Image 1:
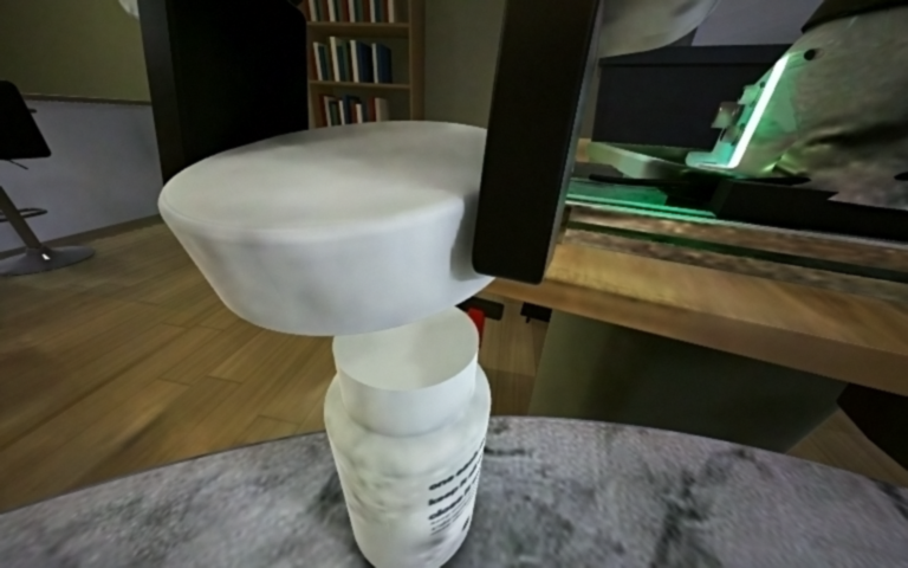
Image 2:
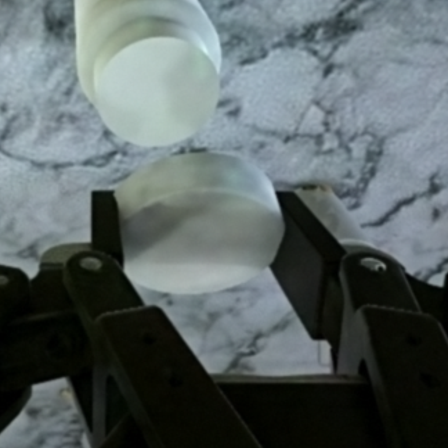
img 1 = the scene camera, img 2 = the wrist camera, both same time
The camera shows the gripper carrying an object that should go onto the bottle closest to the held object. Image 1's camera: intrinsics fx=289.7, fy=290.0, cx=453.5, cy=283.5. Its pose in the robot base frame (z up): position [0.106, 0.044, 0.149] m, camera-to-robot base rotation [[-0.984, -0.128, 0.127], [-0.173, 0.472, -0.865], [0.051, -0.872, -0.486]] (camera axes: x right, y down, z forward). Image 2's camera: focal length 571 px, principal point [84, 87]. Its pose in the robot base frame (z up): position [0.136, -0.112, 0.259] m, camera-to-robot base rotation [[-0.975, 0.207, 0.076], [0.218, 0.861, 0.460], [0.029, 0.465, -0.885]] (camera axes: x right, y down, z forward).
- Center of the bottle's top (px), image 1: [408, 333]
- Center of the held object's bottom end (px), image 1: [377, 232]
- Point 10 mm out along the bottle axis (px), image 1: [407, 303]
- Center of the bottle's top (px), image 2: [157, 94]
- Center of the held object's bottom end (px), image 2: [190, 209]
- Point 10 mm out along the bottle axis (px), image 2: [162, 110]
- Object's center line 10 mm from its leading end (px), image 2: [196, 238]
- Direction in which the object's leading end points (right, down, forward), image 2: [-0.01, -0.63, 0.78]
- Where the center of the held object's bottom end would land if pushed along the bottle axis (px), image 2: [170, 139]
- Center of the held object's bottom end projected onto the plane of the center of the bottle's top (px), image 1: [389, 382]
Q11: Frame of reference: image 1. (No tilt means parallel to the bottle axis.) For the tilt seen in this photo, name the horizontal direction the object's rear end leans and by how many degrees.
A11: Left, 6.9°
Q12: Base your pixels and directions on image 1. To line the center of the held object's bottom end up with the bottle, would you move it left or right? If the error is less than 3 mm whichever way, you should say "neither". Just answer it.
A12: Right
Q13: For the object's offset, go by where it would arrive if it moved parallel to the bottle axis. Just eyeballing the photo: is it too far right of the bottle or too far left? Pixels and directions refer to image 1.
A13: It's too far left.
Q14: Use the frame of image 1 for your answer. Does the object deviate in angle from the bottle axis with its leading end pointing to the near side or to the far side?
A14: Far side
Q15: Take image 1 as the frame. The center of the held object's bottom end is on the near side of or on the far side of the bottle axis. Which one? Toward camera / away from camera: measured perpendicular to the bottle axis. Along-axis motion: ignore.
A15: Near side
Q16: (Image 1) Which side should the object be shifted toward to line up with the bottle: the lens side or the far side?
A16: the far side
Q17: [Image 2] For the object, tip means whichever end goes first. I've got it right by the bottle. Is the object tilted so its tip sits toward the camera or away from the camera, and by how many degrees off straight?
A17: Tip toward the camera, 10.5°
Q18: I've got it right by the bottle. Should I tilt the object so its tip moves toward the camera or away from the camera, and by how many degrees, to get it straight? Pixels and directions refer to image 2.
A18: Tip away from the camera, 10.5°
